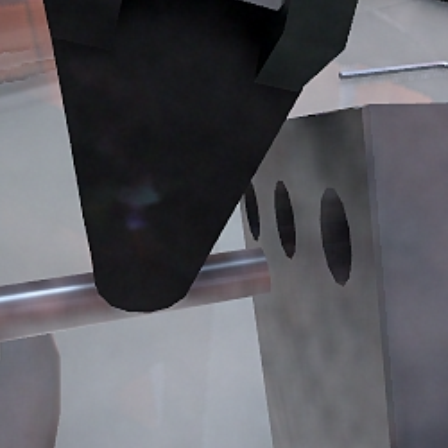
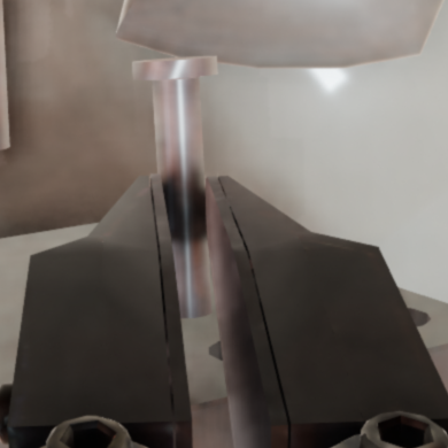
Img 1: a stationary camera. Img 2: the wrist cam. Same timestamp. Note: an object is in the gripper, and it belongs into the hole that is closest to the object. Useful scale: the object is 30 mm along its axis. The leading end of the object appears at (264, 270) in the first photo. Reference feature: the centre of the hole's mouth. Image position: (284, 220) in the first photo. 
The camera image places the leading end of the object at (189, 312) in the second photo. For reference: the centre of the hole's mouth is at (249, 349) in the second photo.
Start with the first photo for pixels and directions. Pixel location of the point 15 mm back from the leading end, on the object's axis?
(125, 293)
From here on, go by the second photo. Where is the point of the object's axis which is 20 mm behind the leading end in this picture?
(179, 145)
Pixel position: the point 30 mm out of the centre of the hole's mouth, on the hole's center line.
(239, 95)
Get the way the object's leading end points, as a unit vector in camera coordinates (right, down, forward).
[0.07, 0.98, 0.17]
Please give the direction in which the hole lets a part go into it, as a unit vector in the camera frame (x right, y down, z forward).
[0.07, 0.97, 0.21]
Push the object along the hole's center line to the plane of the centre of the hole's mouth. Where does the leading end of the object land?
(190, 346)
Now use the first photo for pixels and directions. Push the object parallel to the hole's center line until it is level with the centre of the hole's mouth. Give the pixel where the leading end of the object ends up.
(300, 265)
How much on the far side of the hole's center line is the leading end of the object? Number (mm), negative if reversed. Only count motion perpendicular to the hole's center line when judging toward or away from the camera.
-4.4
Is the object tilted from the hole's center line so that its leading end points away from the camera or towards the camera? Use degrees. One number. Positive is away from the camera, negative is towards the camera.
-1
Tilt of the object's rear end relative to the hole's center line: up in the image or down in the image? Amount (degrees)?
2° down
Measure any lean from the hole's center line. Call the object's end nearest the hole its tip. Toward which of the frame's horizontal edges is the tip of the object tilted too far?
Toward the top edge
